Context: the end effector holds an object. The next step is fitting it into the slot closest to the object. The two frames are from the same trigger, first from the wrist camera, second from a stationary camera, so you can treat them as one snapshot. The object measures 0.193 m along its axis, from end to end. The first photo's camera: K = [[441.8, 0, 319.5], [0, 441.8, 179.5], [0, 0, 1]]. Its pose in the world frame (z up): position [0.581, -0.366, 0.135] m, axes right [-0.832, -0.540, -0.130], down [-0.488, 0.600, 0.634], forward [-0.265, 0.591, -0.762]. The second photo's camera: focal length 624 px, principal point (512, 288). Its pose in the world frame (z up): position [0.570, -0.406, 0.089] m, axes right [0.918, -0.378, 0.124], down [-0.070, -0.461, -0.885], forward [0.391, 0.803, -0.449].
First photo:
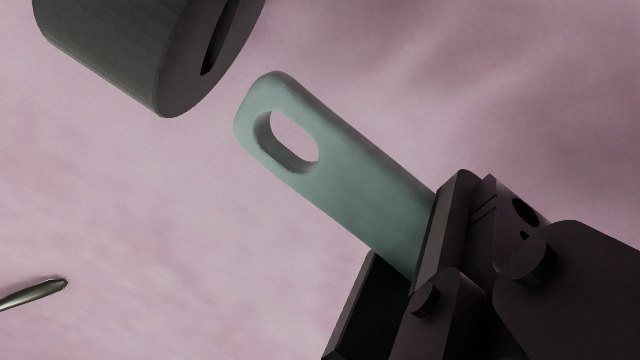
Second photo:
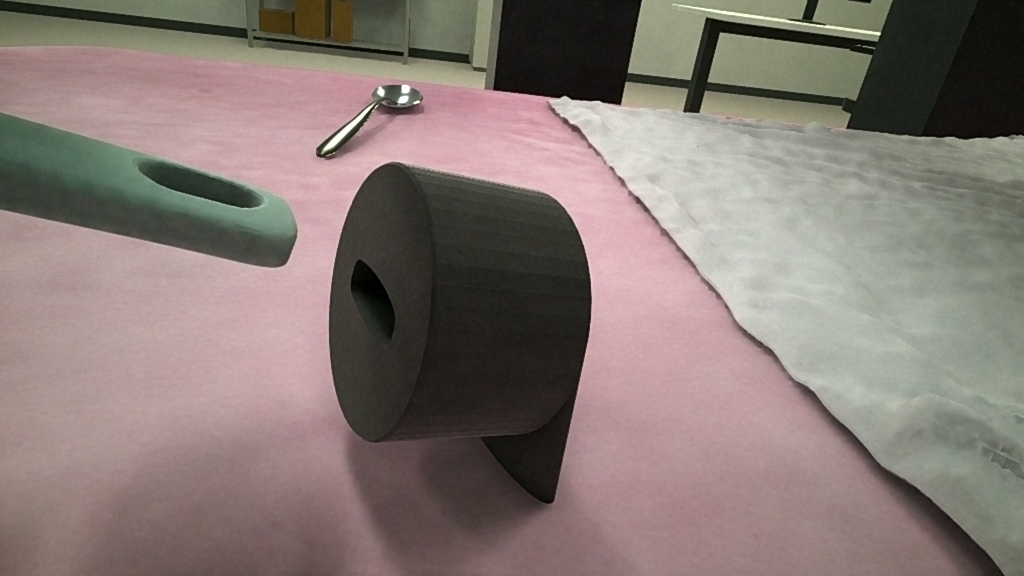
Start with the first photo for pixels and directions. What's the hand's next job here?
Tilt the object's tail end 4° up in the image and 8° away from the camera, pivoting on its leading end. Move the object 9 mm up in the image and 5 mm away from the camera. Then guide it straight in.
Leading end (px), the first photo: (246, 100)
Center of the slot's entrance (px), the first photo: (219, 35)
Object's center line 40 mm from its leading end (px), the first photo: (381, 207)
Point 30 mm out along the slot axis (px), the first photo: (323, 106)
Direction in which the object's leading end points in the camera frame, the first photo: [-0.78, -0.62, 0.08]
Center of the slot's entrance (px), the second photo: (371, 300)
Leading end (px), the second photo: (288, 231)
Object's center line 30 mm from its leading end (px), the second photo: (68, 172)
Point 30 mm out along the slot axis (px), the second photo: (176, 286)
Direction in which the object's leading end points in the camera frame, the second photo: [0.77, 0.21, 0.60]
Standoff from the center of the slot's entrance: 15 mm
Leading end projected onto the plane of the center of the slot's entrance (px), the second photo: (374, 241)
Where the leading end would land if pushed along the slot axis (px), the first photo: (193, 65)
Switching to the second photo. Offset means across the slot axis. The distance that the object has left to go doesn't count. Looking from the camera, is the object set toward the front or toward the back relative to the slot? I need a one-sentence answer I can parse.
It is set toward the back.
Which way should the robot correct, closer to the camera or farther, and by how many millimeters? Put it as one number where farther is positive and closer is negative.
-1 mm
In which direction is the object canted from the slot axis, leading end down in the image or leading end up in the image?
Down
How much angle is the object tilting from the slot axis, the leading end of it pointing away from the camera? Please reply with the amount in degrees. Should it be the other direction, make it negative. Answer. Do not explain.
4
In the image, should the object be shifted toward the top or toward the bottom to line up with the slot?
Toward the bottom
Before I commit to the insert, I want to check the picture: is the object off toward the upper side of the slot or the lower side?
It's off toward the upper side in the picture.
